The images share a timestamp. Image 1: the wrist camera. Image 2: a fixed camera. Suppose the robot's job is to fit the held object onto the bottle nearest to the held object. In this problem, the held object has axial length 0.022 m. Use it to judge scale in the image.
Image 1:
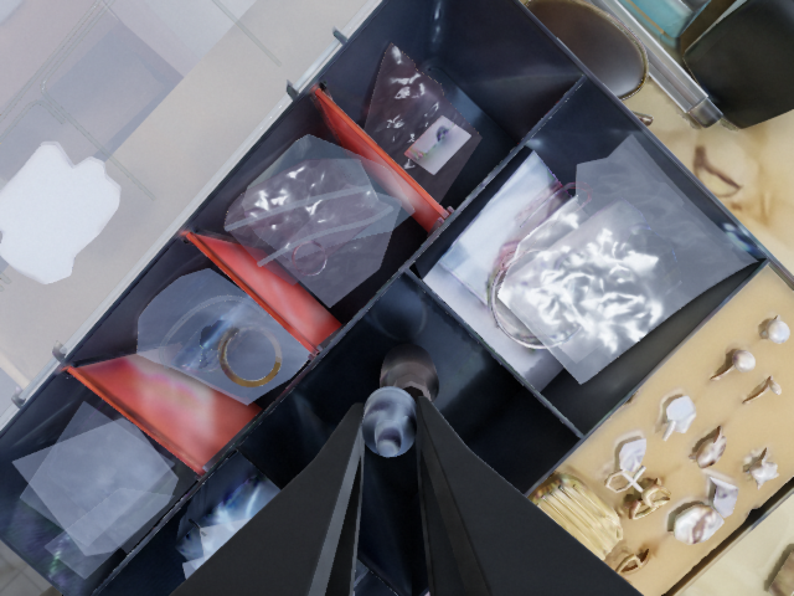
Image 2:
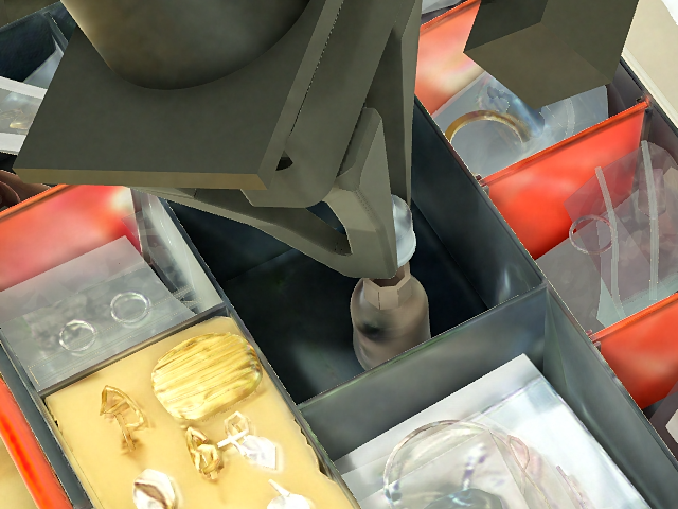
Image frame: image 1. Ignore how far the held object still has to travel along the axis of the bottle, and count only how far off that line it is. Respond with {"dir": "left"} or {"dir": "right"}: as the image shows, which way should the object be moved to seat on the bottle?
{"dir": "right"}
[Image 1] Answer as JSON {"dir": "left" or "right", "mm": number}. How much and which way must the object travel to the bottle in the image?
{"dir": "right", "mm": 6.0}
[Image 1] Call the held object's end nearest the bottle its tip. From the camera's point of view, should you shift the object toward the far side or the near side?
The near side
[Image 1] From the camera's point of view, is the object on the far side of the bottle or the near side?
The far side
